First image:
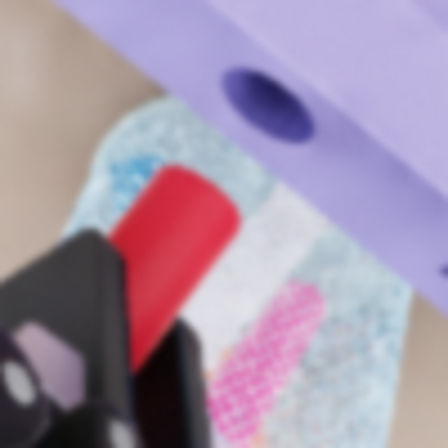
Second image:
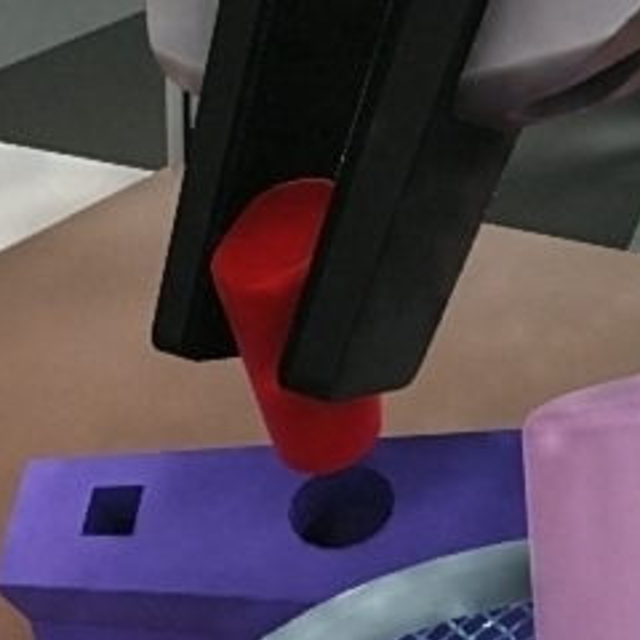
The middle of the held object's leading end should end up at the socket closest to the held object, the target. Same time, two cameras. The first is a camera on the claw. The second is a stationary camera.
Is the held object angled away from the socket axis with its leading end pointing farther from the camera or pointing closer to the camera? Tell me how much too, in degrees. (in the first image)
Closer, 3.0 degrees
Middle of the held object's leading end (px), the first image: [203, 193]
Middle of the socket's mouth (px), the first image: [267, 106]
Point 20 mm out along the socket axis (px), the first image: [196, 207]
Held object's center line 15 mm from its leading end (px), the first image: [144, 272]
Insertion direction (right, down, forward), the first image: [0.56, -0.79, 0.24]
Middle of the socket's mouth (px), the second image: [339, 506]
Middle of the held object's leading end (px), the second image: [327, 435]
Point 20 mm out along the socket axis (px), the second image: [328, 436]
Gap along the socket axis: 18.1 mm
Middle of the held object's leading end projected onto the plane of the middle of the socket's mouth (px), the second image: [337, 498]
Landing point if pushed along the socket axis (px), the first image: [268, 101]
